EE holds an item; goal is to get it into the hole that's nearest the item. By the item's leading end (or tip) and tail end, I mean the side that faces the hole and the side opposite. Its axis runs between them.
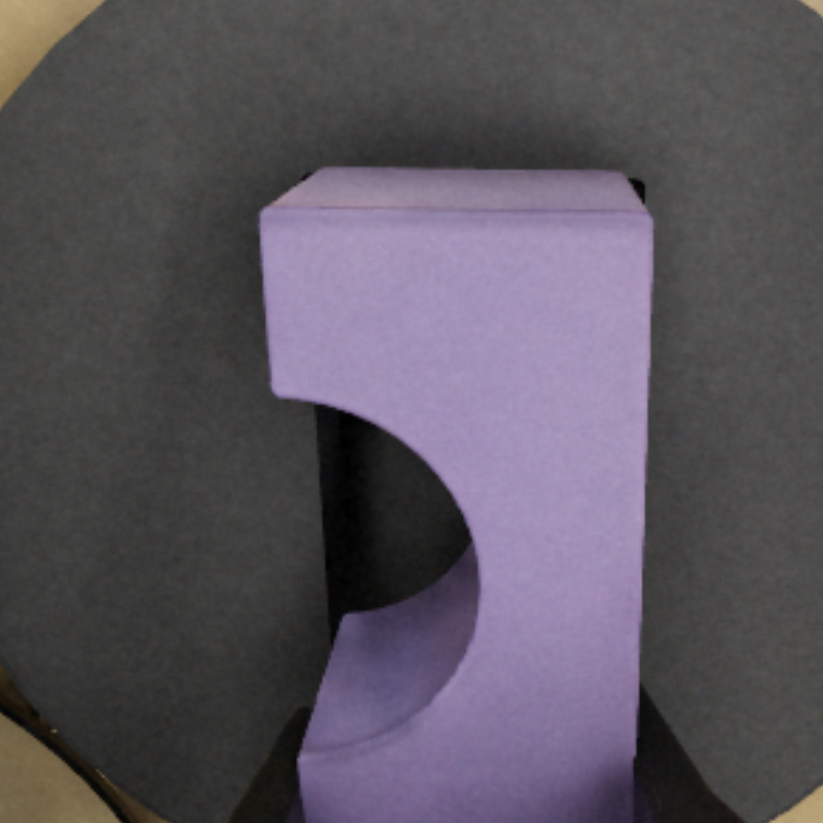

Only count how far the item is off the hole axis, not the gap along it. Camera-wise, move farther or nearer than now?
Farther
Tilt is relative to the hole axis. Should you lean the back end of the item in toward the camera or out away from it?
away
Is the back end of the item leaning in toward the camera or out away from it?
toward
